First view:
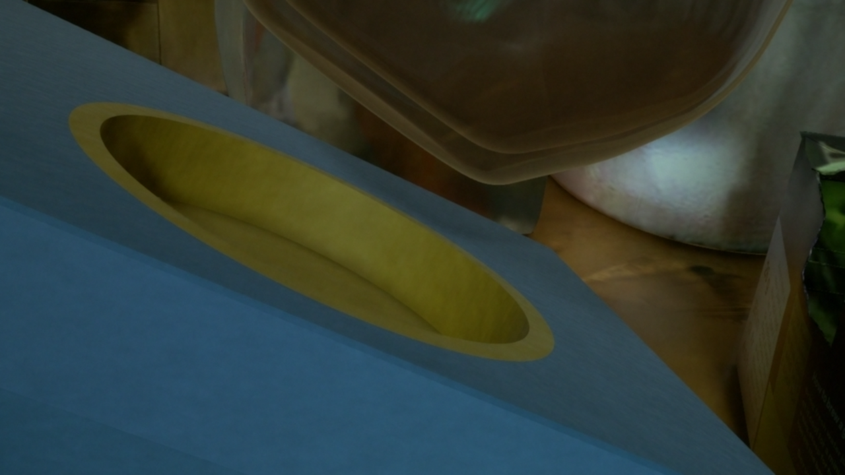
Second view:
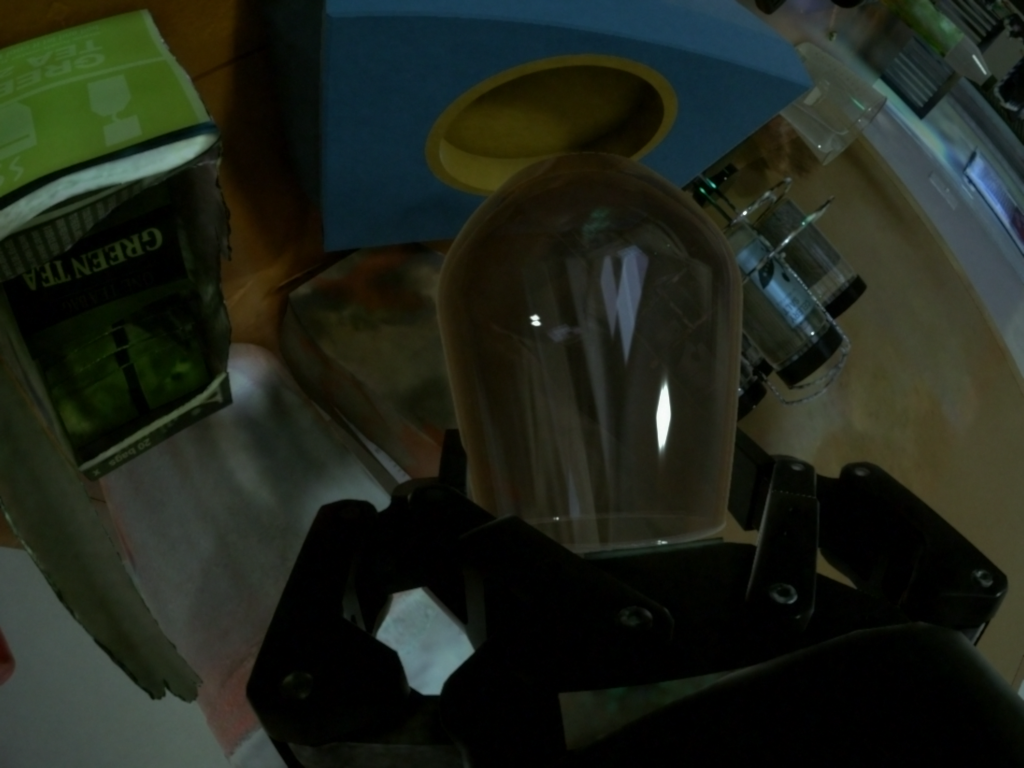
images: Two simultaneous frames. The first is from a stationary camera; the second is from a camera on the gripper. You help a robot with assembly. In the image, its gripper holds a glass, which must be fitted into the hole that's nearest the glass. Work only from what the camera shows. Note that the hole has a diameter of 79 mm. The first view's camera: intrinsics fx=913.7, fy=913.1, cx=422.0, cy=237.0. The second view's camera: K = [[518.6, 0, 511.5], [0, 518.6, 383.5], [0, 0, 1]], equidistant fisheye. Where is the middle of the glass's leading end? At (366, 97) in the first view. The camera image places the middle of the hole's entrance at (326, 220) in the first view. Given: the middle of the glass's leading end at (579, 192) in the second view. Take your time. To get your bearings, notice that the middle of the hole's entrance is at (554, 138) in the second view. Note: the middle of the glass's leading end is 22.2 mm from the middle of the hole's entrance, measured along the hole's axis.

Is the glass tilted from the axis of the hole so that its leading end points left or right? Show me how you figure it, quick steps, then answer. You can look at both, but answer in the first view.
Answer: Leading end at (366, 97)
10 mm back along its center line: (402, 48)
If it were straight, that would be at (393, 42)
The difference has a component of 10.6 px right
At about 6.13 px/mm, that's 10.6 / 6.13 = 1.7 mm
Its rear end leans asin(1.7 / 10) = 10° that way, so its leading end points left
So: Left

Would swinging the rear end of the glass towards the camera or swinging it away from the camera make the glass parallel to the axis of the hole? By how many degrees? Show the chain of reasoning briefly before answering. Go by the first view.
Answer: If it were straight, the glass would be seen about 85° from end-on
It's seen about 87° from end-on
Its rear end leans 87 - 85 = 2° away from the camera, so its leading end points towards the camera
So: Towards, 2°

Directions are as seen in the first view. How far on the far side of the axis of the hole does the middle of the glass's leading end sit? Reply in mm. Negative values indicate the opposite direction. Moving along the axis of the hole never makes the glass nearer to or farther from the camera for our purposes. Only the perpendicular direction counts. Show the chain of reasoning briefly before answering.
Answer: The first view: leading end at (366, 97), hole at (326, 220)
The second view: leading end at (579, 192), hole at (554, 138)
Let g be the gap along the axis, d the offset away from the first view's camera, and s the offset to the right in the first view
s ≈ -3.0 mm
In the first view it looks 21.3 mm out along the axis: 0.98 g + 0.22 d = 21.3
In the second view it looks 3.2 mm across the axis (right is positive): -0.65 d - 0.76 s = 3.2
Solving: g = 22.1 mm, d = -1.4 mm
So: -1.4
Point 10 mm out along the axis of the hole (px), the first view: (351, 169)
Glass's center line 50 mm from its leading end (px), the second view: (592, 337)
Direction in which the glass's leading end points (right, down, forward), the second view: [-0.04, -0.99, 0.15]
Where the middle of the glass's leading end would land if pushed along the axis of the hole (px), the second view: (563, 137)
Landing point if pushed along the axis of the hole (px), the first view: (309, 214)

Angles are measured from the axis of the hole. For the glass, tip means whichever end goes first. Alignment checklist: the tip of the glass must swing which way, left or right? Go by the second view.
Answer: left
